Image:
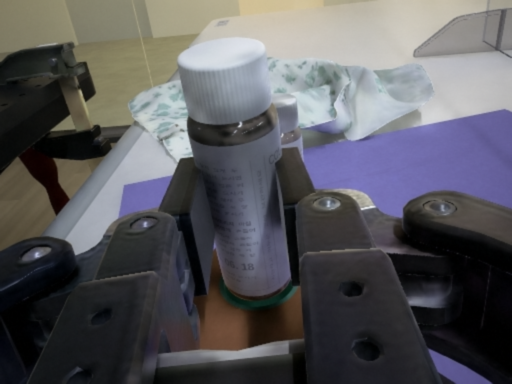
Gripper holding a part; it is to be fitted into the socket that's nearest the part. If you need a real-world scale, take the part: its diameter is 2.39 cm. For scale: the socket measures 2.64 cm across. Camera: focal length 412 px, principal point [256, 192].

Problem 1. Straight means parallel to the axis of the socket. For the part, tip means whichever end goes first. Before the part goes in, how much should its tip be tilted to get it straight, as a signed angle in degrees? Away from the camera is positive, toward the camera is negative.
-6°
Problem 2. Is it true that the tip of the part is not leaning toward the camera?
Yes
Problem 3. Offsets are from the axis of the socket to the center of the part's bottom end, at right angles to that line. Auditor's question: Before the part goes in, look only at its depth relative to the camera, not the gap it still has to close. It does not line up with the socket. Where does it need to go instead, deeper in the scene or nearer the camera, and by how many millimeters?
Deeper in the scene, 6.3 mm
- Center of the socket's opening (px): [259, 279]
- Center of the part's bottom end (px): [258, 275]
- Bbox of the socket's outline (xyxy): [223, 256, 295, 306]
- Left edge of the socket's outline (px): [223, 284]
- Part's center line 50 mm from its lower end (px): [237, 152]
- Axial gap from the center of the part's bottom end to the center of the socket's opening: 7.7 mm
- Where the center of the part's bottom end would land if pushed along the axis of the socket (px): [260, 291]
